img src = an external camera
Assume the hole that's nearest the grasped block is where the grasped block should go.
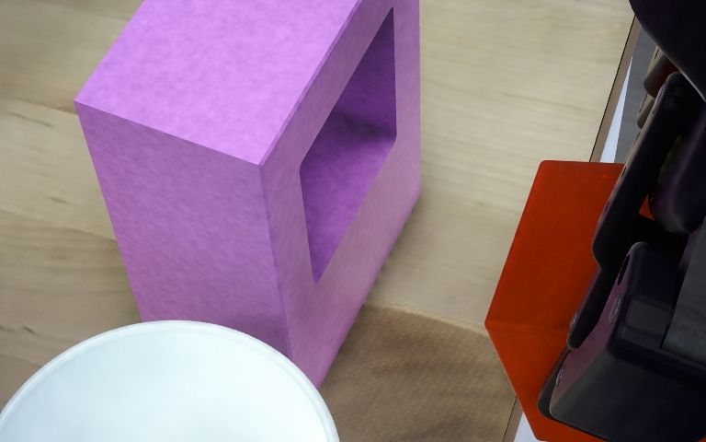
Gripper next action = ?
Swing the grasped block's tail end 15 degrees down in the image and 13 degrees farther from the camera, pivoting on its leading end. Shift the grasped block 21.1 mm up in the image and 13.6 mm closer to the camera. Then guide it straight in.
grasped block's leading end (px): (535, 302)
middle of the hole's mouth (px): (352, 150)
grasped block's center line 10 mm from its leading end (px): (572, 304)
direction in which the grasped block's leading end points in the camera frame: [-0.88, -0.05, 0.47]
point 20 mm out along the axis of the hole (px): (424, 175)
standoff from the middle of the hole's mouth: 55.1 mm
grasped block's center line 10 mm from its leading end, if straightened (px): (572, 315)
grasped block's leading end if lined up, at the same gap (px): (556, 219)
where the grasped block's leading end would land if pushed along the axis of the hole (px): (339, 232)
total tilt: 20 degrees
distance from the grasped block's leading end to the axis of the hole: 25.1 mm
